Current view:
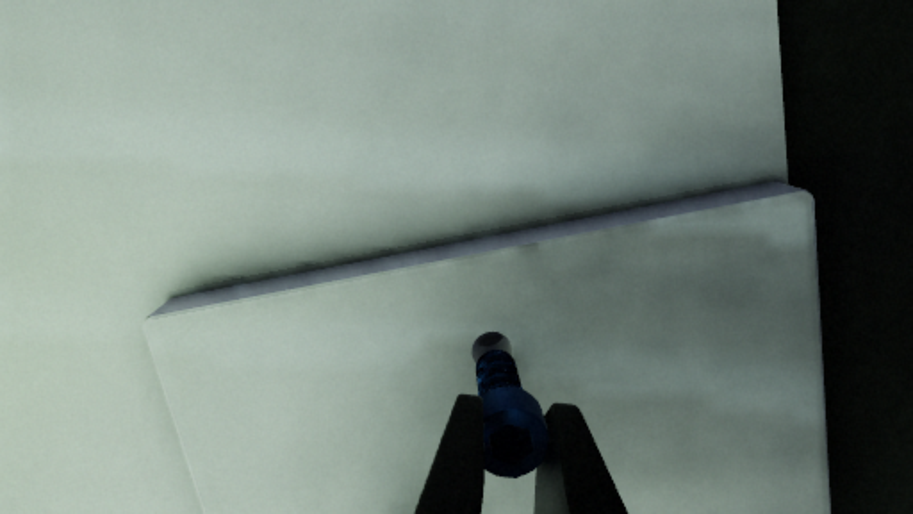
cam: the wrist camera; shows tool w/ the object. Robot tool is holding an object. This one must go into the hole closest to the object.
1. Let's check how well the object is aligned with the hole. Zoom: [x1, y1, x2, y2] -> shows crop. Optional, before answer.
[420, 250, 600, 430]
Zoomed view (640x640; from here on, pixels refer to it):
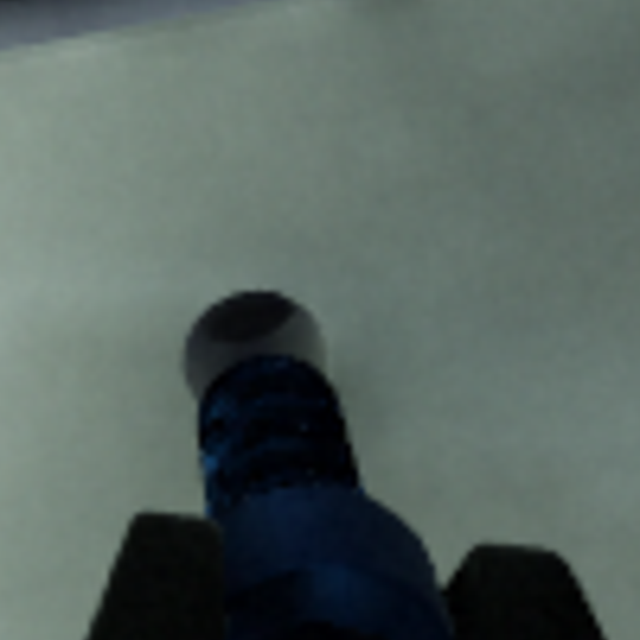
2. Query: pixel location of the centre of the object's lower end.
[268, 416]
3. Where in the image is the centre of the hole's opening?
[256, 359]
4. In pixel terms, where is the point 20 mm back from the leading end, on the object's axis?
[304, 596]
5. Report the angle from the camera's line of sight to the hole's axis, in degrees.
23°
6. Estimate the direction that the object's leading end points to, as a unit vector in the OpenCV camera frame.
[-0.03, -0.28, 0.96]
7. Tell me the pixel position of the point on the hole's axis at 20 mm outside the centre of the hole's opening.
[288, 496]
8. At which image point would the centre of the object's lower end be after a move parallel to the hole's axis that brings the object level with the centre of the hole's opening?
[243, 310]
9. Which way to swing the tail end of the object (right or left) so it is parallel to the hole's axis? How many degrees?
Right, 1°
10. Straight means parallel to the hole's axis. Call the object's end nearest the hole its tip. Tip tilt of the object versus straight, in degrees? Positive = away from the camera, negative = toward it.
-2°
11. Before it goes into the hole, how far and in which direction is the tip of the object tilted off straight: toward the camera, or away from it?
2° toward the camera
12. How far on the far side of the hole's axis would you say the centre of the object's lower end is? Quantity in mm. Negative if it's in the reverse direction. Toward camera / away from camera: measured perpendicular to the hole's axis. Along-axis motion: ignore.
-3
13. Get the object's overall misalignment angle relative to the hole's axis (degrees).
2°
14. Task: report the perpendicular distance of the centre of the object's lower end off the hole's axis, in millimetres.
3 mm
